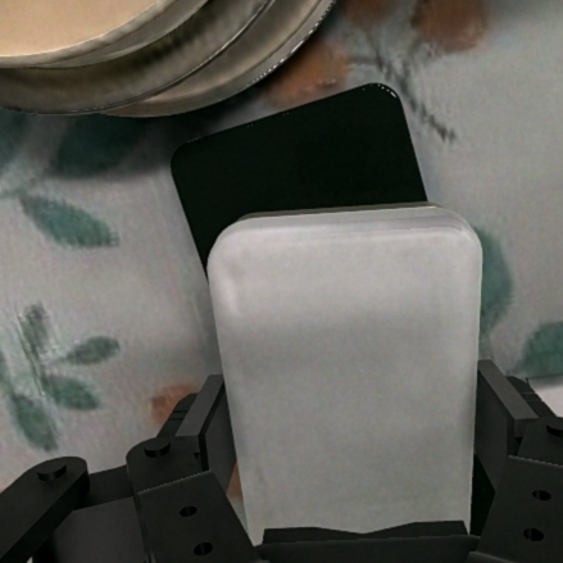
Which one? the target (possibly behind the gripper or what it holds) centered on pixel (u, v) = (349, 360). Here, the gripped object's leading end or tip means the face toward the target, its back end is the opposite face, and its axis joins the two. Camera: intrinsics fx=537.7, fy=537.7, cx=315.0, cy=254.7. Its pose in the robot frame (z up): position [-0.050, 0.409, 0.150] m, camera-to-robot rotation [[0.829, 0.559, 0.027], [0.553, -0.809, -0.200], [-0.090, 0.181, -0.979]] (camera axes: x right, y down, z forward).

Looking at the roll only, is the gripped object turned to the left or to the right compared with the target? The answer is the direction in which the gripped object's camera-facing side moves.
Right
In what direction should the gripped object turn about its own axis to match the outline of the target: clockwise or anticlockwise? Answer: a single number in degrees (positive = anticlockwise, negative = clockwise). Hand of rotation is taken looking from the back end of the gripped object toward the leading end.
13.3
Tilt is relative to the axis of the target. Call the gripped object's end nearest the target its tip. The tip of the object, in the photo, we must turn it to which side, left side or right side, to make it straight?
right
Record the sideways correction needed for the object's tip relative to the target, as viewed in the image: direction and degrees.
Right, 5.2°
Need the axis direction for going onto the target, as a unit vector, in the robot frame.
[0.00, 0.00, -1.00]
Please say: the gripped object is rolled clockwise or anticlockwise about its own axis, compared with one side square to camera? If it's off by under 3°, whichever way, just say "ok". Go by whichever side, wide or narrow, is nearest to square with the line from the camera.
ok
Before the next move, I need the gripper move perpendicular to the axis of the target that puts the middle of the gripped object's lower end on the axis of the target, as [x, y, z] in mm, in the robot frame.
[0.2, -0.7, 0.0]
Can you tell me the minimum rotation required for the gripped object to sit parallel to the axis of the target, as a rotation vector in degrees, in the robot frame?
[-7, -10, 0]
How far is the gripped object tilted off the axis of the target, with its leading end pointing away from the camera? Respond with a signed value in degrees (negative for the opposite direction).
-11.1
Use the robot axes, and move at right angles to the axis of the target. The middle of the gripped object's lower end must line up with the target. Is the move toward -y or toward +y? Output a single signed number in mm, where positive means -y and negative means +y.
1
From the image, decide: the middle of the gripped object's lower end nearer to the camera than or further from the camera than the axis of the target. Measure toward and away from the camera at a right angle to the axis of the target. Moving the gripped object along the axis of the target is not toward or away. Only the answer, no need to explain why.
Nearer
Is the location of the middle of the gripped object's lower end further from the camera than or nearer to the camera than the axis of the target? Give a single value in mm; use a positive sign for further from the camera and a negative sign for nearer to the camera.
-1
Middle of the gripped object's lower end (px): [348, 378]
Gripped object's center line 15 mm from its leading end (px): [351, 411]
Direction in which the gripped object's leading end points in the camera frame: [0.01, -0.37, 0.93]
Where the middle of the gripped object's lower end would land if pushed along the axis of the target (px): [350, 358]
